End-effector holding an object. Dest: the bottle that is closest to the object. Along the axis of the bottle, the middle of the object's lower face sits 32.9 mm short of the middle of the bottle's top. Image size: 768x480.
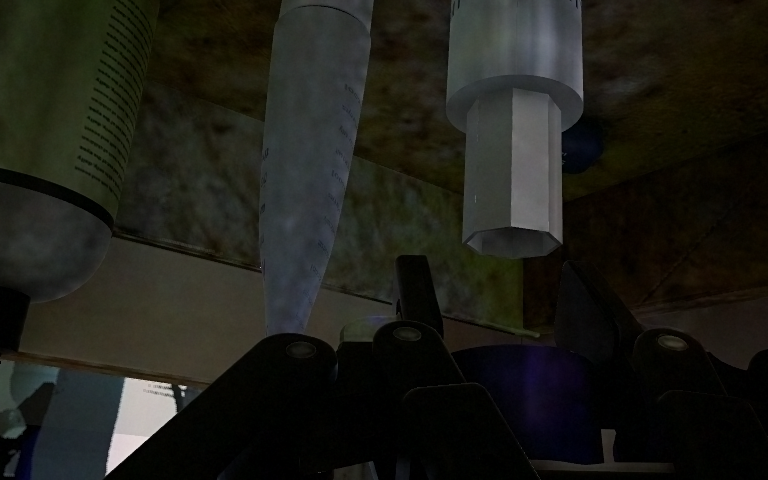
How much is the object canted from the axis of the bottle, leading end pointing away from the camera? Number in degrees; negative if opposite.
+8.2

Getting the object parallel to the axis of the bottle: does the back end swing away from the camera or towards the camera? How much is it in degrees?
8.2 degrees away

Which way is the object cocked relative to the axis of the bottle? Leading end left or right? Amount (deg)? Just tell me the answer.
4.3 degrees left

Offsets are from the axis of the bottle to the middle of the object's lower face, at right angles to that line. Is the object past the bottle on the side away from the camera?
No

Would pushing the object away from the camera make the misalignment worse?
No

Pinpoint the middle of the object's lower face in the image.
[507, 371]

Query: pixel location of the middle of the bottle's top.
[511, 243]

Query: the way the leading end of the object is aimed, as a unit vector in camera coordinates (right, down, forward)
[0.02, -0.88, 0.47]

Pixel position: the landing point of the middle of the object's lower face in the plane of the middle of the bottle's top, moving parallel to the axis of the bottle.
[509, 225]
